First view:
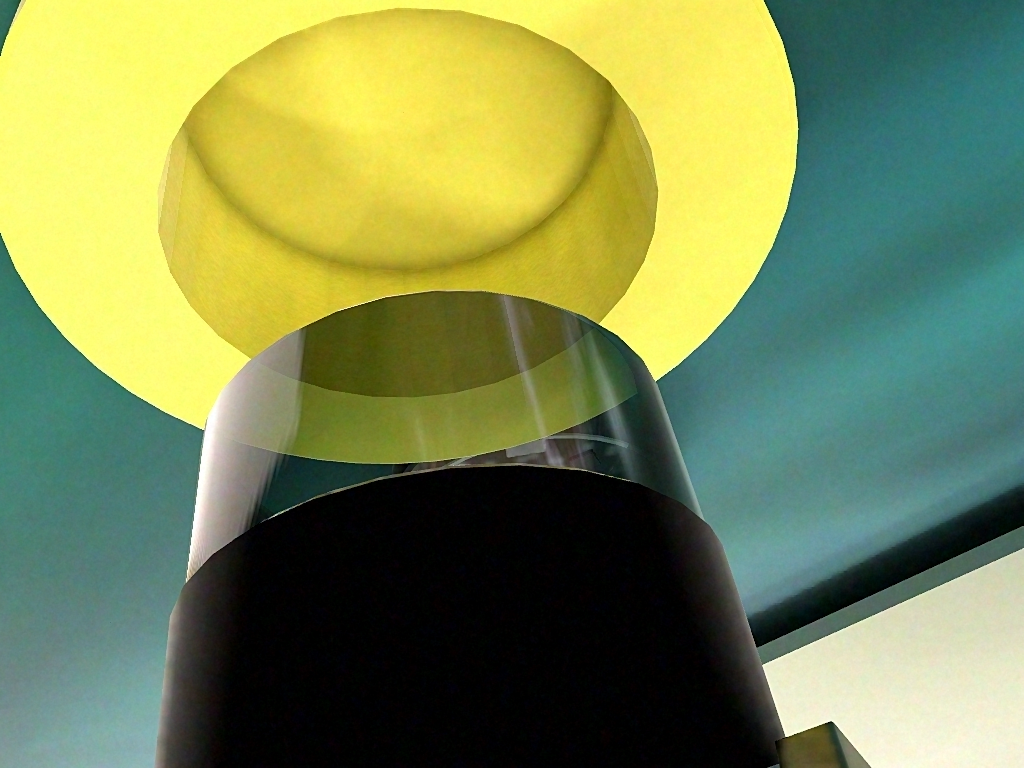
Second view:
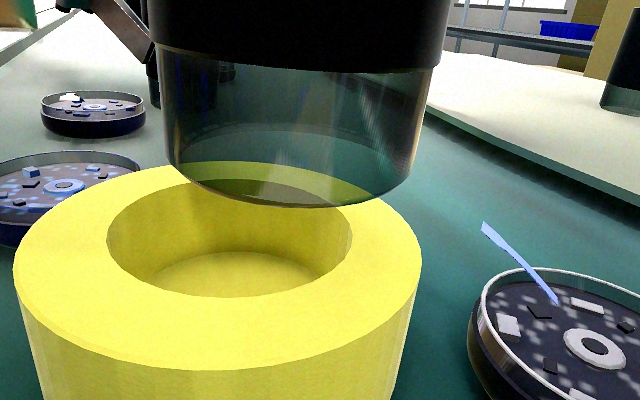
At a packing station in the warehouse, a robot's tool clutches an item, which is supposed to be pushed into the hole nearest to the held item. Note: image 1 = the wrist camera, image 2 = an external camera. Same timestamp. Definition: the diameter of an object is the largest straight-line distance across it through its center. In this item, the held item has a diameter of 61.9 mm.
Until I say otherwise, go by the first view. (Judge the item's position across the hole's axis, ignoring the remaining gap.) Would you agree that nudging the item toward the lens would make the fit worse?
No
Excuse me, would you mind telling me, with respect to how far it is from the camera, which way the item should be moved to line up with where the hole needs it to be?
Nearer the camera
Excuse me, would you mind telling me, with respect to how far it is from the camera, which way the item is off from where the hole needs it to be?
Too far from the camera
